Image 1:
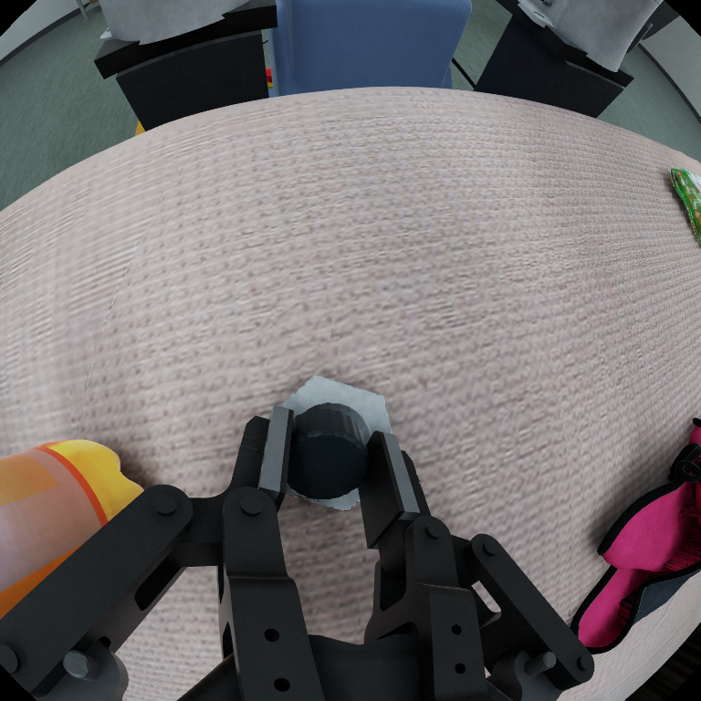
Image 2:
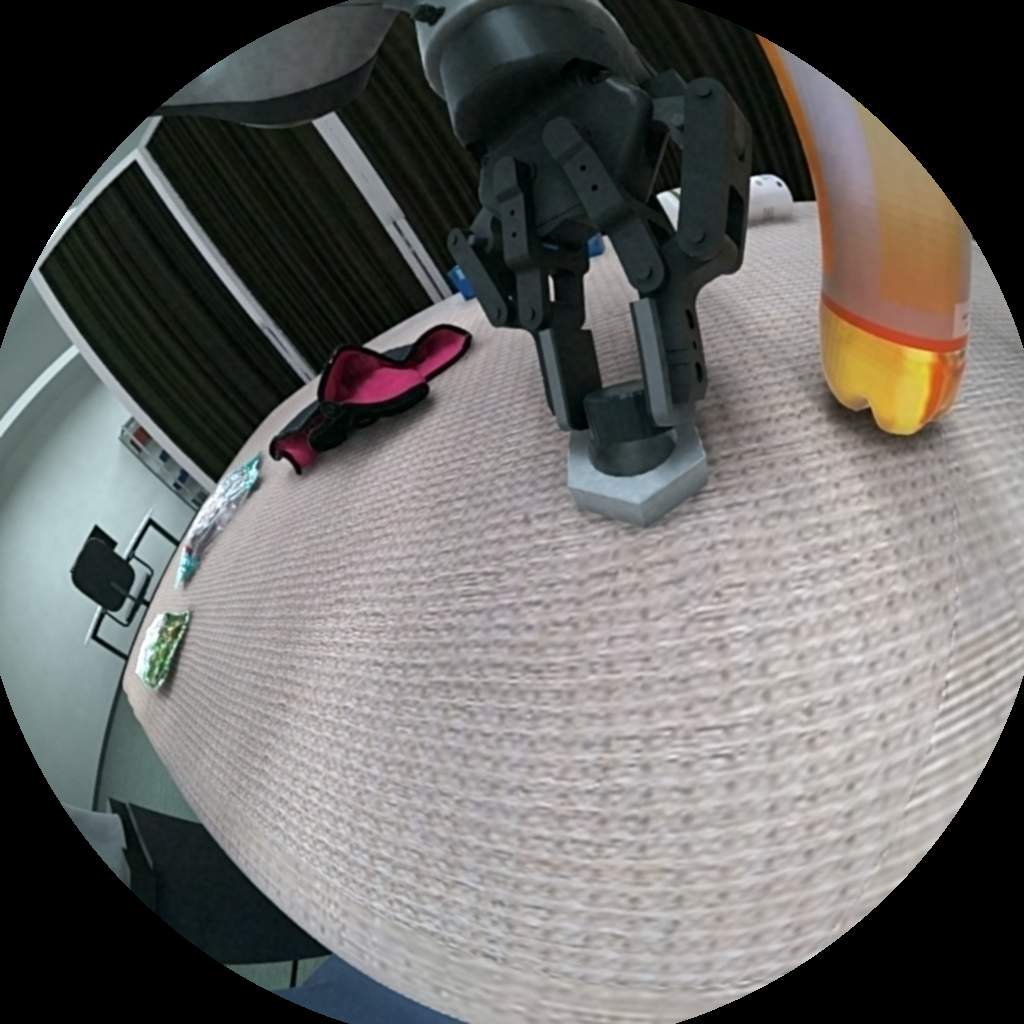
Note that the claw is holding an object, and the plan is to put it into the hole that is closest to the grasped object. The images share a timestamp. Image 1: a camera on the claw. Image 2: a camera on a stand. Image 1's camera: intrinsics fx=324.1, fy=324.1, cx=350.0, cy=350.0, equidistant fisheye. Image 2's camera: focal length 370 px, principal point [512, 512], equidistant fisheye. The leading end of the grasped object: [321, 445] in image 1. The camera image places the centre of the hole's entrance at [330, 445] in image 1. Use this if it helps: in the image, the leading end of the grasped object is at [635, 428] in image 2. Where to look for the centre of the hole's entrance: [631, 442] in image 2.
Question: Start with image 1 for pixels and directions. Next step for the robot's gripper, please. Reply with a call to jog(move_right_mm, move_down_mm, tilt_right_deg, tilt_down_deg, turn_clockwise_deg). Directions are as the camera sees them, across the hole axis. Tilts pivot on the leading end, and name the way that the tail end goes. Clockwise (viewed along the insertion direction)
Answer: jog(3.7, 1.6, -3, -25, 0)
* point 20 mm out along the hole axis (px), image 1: [333, 455]
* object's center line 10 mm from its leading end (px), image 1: [323, 460]
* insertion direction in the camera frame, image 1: [-0.09, 0.13, 0.99]
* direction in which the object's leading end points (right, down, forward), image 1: [-0.14, -0.30, 0.94]
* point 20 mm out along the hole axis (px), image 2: [617, 400]
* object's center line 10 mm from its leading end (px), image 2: [629, 401]
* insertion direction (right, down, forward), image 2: [0.44, 0.60, 0.67]
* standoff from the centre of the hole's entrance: 8 mm
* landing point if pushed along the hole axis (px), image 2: [640, 444]
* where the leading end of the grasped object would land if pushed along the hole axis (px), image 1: [321, 441]
